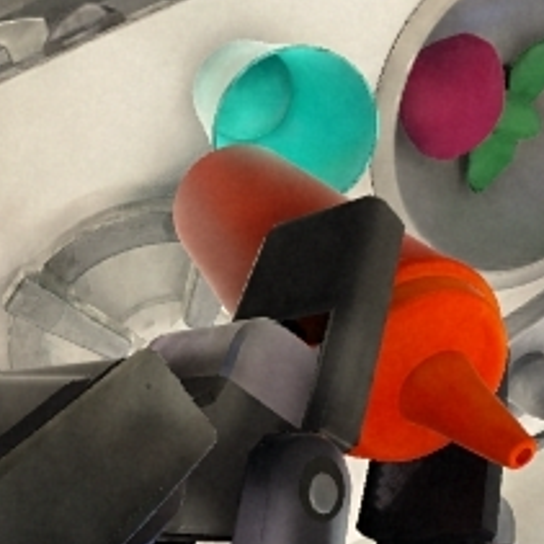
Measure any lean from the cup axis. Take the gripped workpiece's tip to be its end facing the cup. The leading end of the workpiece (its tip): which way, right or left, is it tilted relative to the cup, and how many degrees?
Left, 4°
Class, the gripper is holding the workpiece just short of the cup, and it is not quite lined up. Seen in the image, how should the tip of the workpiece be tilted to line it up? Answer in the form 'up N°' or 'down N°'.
up 3°
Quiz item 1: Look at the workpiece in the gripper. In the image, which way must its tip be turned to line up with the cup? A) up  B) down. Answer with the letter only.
A
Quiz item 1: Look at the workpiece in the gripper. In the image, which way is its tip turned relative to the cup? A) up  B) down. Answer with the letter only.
B
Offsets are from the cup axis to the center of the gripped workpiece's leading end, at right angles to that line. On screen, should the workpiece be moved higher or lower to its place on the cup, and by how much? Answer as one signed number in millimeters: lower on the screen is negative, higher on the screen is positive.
+17.5 mm
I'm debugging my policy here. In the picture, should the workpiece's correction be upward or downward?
Upward
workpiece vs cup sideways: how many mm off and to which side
19.0 mm, left
